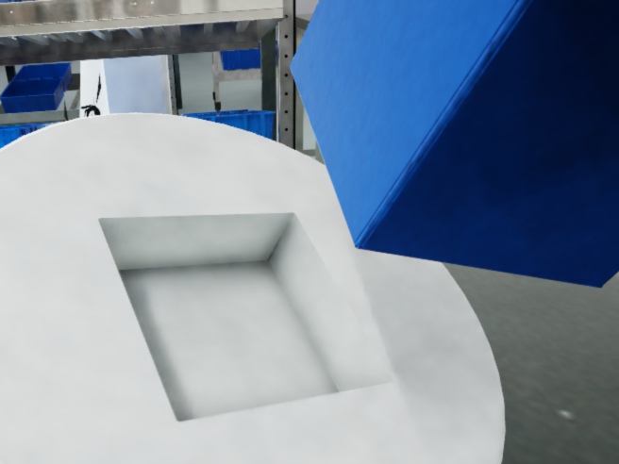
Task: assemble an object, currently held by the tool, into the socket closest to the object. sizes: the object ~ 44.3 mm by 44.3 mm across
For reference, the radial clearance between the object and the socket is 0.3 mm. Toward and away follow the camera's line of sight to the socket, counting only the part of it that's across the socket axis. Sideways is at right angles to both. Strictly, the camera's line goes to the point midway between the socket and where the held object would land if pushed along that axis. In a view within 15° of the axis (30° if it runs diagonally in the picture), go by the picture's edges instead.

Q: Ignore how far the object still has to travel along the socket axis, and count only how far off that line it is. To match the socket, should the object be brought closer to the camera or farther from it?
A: Closer

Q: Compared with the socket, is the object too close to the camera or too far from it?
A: Too far

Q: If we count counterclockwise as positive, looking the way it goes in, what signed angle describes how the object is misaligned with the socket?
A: -14°

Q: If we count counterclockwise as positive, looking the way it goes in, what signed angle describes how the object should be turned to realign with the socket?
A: 14°

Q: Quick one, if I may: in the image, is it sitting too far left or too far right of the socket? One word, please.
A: right

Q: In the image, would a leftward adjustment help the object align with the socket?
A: Yes

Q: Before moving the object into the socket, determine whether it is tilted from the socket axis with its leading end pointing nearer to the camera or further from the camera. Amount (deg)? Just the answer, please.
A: nearer, 1°

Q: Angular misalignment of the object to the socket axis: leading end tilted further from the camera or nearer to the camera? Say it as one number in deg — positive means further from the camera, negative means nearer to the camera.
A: -1
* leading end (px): [437, 171]
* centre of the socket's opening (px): [245, 299]
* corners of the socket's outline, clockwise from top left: [97, 218], [294, 212], [394, 381], [177, 422]
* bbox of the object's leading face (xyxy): [288, 64, 602, 289]
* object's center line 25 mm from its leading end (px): [544, 23]
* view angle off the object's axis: 64°
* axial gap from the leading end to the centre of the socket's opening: 33 mm
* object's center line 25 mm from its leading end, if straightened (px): [544, 24]
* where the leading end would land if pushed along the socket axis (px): [343, 301]
